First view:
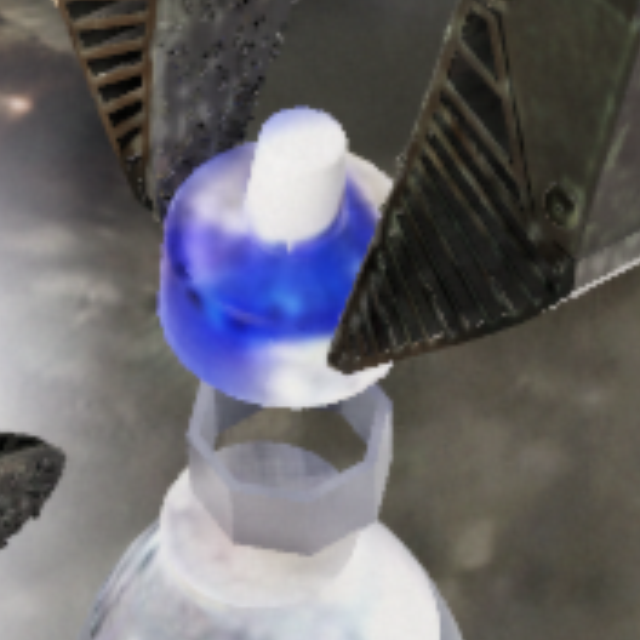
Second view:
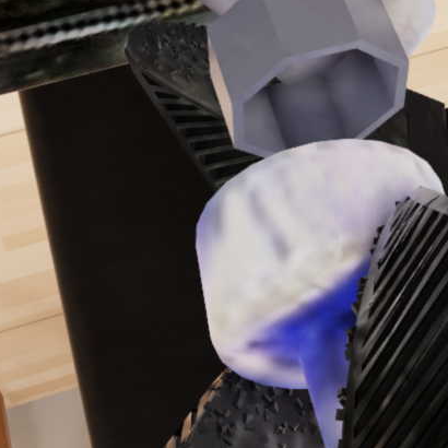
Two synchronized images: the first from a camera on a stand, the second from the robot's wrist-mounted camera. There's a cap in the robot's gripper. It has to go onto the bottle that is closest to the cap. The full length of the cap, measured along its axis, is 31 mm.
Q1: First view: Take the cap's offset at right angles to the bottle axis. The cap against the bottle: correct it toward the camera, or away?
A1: toward the camera
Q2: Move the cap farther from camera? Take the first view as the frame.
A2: No
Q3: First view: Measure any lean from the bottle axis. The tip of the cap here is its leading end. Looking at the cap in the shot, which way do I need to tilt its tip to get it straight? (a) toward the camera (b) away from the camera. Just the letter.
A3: b
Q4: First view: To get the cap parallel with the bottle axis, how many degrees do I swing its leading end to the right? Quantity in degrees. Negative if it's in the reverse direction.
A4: 6
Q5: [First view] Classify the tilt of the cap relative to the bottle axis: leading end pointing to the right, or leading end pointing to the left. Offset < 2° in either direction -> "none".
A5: left
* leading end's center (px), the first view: [284, 313]
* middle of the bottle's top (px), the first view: [288, 418]
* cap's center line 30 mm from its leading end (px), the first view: [302, 143]
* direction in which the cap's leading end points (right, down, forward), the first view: [-0.09, 0.63, 0.77]
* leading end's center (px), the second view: [319, 216]
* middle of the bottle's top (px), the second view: [321, 105]
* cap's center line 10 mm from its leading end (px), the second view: [337, 287]
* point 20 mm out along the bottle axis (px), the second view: [372, 237]
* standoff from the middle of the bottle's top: 15 mm
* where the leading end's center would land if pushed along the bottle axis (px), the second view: [284, 119]
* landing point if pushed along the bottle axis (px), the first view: [287, 384]
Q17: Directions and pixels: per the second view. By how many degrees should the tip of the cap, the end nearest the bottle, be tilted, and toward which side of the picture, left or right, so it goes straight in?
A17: 5° to the left
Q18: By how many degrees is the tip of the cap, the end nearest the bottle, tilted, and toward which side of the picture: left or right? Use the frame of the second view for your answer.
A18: 5° to the right
